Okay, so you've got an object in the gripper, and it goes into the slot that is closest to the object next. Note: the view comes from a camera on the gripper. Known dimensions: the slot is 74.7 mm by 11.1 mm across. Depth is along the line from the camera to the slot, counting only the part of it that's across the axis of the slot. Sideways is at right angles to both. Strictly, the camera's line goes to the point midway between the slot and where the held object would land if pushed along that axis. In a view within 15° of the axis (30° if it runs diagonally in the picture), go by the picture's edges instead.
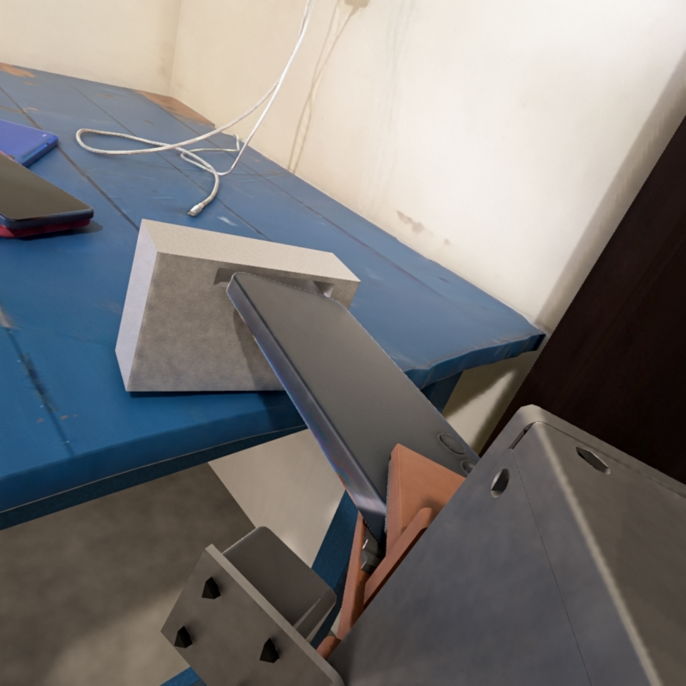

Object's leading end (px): (283, 292)
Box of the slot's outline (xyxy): [212, 267, 335, 299]
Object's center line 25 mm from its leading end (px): (301, 315)
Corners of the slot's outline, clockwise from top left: (218, 267), (335, 283), (328, 299), (212, 285)
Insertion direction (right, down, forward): [-0.46, -0.56, 0.69]
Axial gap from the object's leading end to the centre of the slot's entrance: 9 mm
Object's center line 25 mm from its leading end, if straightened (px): (301, 315)
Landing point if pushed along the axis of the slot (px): (277, 284)
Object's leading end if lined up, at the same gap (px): (283, 292)
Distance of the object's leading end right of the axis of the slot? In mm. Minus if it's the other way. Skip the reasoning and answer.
0
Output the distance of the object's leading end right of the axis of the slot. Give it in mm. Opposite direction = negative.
0
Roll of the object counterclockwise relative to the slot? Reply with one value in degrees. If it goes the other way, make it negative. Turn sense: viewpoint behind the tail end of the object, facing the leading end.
-8
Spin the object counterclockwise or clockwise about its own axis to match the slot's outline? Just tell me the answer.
Counterclockwise
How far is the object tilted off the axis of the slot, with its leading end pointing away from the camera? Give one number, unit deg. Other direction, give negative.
0
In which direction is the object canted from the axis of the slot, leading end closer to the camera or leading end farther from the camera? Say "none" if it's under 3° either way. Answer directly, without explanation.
none
